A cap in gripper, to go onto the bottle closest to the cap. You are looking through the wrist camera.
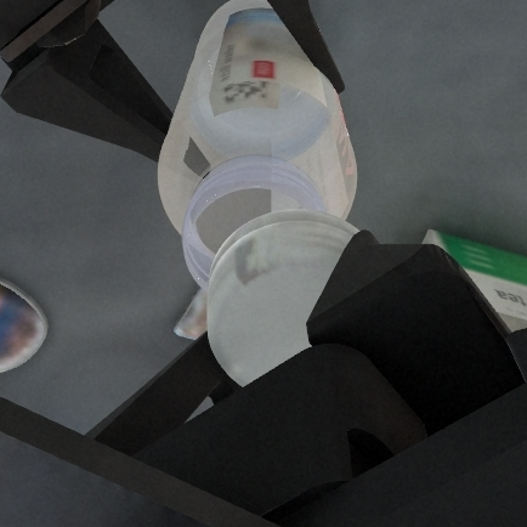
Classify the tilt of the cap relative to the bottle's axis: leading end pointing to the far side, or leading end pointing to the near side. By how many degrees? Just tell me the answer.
0 degrees

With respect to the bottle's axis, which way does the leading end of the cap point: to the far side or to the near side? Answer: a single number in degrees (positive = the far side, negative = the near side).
0

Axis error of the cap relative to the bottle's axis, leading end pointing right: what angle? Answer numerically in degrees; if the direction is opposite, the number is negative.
0

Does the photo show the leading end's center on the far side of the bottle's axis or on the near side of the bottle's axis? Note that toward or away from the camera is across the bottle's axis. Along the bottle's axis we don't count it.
Far side

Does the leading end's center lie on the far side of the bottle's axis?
Yes
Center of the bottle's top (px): [256, 249]
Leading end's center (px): [296, 284]
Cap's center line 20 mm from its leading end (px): [299, 334]
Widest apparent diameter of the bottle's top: 144 px
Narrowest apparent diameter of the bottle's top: 125 px
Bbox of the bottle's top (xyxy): [184, 184, 327, 309]
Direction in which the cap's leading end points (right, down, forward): [-0.02, -0.41, 0.91]
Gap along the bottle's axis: 4.0 mm
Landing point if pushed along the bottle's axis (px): [296, 276]
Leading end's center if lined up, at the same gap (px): [255, 258]
